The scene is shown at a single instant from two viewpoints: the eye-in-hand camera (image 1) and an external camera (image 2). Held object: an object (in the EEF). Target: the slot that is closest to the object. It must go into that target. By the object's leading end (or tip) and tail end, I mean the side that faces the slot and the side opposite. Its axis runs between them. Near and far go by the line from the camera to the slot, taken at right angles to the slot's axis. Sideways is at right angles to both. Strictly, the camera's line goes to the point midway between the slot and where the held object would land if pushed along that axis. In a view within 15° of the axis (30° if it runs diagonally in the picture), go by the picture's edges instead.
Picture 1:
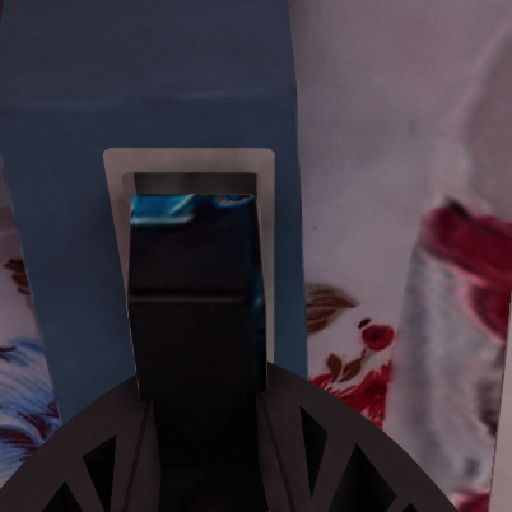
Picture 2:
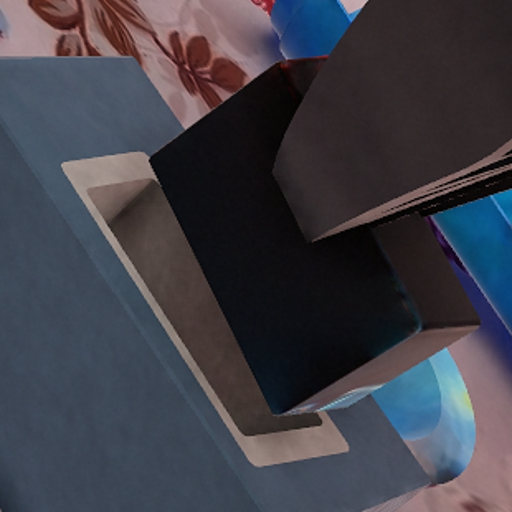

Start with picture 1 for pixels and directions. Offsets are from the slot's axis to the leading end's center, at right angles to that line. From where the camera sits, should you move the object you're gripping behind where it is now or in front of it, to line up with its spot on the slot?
Behind

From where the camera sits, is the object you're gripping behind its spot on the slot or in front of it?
In front

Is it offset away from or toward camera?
Toward

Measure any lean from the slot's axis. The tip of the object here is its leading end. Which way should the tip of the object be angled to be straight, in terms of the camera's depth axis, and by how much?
Toward the camera, 8°
